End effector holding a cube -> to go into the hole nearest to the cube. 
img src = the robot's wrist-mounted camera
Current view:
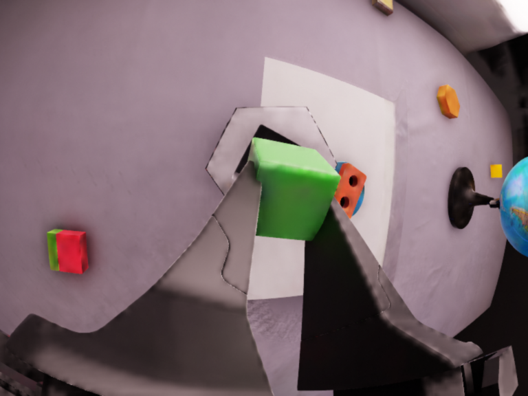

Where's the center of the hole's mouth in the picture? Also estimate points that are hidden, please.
(272, 165)

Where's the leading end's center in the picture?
(277, 173)

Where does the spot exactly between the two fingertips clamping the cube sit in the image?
(279, 184)

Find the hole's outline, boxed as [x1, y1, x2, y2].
[231, 123, 314, 205]

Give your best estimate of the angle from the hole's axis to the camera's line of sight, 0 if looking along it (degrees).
14 degrees

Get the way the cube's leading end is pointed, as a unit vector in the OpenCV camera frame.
[-0.12, -0.49, 0.86]

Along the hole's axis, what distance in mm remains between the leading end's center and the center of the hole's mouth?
Hard to tell when looking along the axis: probably 13 to 25 mm. A side view would settle it.

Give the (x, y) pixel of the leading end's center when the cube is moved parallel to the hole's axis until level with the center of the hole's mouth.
(274, 165)

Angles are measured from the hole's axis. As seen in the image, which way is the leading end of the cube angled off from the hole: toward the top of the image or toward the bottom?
top

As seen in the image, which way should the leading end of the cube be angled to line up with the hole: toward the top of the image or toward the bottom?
bottom

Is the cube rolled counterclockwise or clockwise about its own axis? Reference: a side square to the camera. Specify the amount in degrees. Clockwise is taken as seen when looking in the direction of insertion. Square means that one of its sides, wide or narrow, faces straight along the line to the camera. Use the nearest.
Clockwise, 36 degrees

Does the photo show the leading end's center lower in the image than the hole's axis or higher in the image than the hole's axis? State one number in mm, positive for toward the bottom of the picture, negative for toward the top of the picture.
-0.3

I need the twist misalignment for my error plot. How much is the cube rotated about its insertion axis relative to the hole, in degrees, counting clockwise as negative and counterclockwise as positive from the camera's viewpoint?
16°

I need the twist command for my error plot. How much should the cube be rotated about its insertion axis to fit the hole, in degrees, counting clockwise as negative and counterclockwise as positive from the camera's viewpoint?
-16°

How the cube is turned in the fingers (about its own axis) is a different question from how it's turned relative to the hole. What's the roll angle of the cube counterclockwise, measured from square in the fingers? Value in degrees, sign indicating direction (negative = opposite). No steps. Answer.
13

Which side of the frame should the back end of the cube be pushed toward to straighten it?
Left

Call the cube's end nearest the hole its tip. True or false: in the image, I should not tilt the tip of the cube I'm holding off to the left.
True
